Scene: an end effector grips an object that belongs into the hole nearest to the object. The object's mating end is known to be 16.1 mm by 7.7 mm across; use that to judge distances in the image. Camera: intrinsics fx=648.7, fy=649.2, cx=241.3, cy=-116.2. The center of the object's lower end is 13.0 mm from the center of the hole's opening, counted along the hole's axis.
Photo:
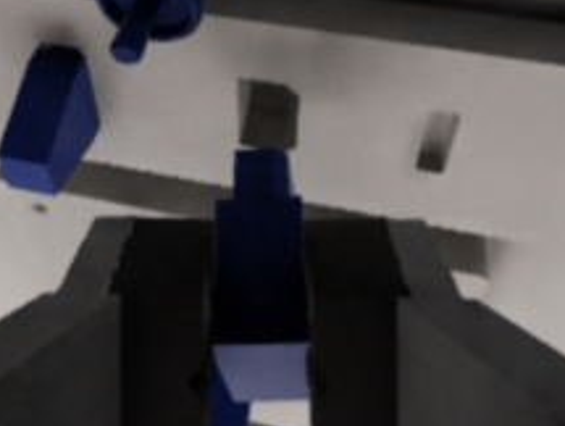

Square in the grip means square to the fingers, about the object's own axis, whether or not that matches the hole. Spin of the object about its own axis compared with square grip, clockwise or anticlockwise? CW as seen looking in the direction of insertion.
Anticlockwise

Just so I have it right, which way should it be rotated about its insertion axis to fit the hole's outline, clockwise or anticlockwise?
Clockwise

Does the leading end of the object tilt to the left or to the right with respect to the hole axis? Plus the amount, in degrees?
Left, 10 degrees

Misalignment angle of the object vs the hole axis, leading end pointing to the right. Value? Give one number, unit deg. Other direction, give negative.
-10

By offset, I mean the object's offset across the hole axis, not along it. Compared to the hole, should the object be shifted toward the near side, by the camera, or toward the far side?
Toward the far side, 4.4 mm.
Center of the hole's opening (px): (267, 118)
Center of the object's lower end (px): (267, 177)
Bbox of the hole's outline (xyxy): [237, 79, 298, 152]
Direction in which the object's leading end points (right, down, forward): [0.02, -0.60, 0.80]
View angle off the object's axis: 61 degrees
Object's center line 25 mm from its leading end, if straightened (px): (233, 365)
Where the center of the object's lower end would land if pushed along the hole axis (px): (280, 105)
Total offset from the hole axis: 4.7 mm
